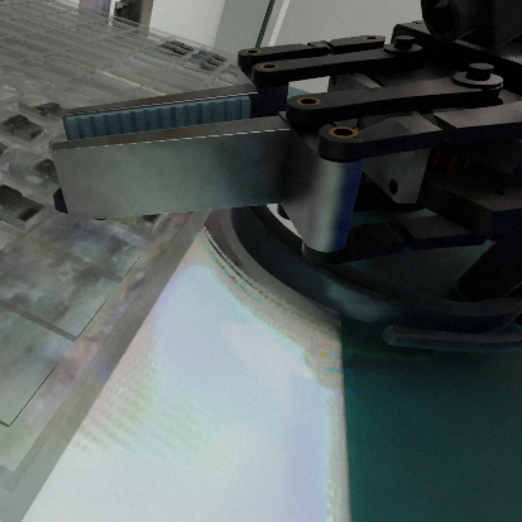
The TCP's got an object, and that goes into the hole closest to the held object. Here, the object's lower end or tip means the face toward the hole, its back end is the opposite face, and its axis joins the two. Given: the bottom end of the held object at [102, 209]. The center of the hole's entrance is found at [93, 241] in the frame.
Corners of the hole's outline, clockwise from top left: [34, 237], [66, 210], [148, 246], [123, 277]
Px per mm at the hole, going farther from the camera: 1.8
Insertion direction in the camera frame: [-0.22, 0.78, 0.58]
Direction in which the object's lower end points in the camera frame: [-0.05, 0.80, 0.60]
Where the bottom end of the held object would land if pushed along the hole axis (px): [98, 241]
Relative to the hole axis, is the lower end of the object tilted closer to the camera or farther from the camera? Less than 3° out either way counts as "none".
none
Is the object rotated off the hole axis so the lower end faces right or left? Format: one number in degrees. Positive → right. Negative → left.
10
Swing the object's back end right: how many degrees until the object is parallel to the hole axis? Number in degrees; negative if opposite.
10
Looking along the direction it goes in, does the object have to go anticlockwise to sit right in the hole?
No
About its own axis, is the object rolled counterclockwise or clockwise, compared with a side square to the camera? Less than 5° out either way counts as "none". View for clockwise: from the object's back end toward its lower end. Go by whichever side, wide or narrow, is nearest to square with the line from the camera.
Clockwise
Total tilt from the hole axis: 10°
